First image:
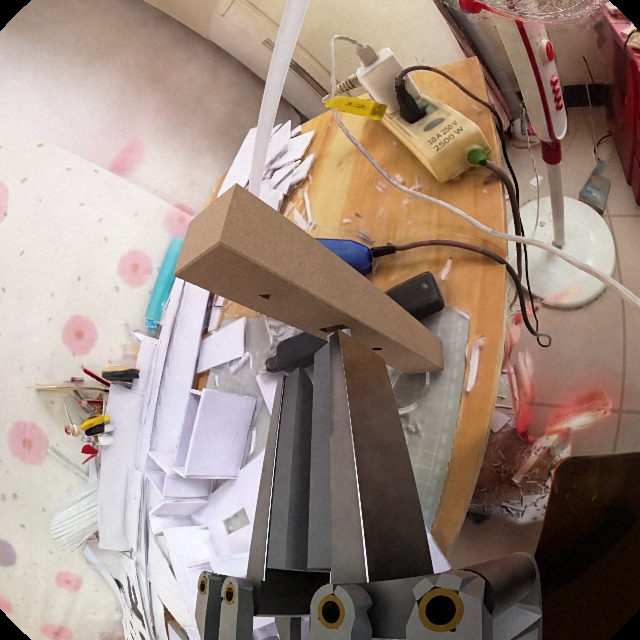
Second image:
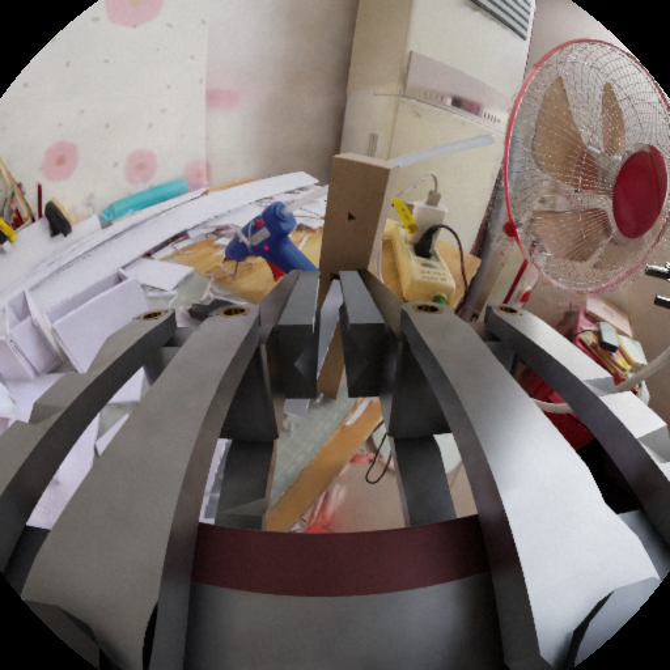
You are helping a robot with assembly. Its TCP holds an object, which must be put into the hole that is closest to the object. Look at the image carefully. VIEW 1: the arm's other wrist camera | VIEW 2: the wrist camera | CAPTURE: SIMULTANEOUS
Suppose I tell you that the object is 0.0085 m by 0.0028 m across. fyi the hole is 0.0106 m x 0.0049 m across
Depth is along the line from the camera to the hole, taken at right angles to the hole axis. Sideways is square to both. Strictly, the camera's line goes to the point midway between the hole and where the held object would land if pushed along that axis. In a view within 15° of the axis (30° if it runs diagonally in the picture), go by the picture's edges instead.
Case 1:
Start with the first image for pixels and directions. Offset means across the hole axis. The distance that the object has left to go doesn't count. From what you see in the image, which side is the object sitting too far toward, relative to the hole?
The right

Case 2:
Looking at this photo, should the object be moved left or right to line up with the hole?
It should be moved left.

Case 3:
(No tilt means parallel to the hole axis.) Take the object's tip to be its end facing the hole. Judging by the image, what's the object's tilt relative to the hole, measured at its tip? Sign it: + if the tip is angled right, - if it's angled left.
-14°

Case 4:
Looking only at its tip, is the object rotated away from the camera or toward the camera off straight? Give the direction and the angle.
Toward the camera, 6°

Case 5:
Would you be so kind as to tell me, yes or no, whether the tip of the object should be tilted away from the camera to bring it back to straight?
Yes

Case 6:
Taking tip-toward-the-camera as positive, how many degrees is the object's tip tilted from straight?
6 degrees
